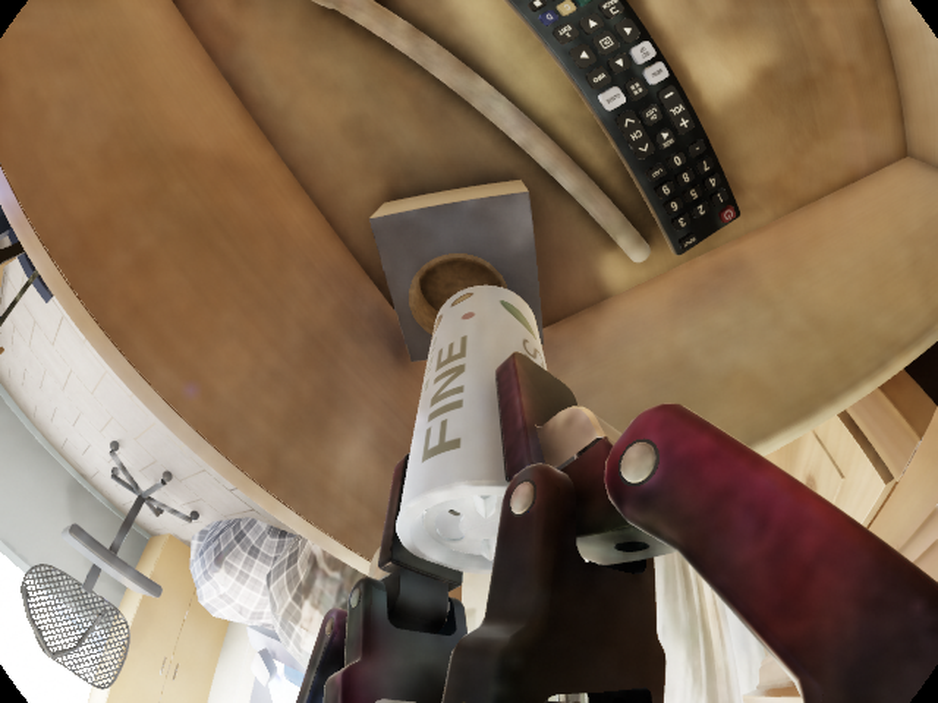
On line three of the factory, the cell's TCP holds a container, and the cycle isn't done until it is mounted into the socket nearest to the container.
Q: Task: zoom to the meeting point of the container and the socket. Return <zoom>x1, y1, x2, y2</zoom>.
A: <zoom>310, 210, 740, 640</zoom>
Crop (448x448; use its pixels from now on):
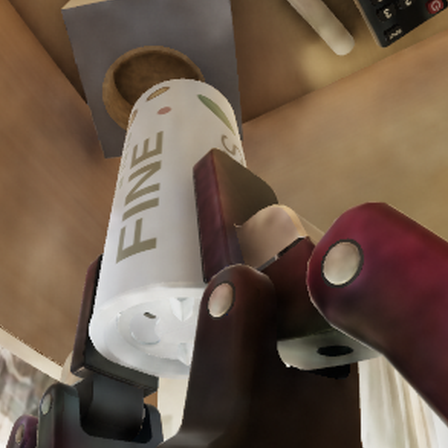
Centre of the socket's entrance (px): (154, 94)
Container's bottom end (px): (182, 125)
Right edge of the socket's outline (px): (201, 96)
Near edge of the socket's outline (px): (154, 50)
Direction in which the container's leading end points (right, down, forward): [0.03, -0.55, 0.84]
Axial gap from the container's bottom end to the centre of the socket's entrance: 23 mm
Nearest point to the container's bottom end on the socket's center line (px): (151, 122)
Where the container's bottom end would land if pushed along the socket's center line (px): (181, 97)
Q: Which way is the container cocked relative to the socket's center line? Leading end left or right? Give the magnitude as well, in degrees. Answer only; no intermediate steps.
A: 1° right
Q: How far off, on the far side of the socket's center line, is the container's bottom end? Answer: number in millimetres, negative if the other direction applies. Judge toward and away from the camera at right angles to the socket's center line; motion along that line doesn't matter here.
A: 1
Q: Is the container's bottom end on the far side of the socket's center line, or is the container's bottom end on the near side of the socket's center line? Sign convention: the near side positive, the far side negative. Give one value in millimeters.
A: -1
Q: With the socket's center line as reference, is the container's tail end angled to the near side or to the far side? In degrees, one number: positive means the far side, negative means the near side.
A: -1
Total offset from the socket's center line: 12 mm
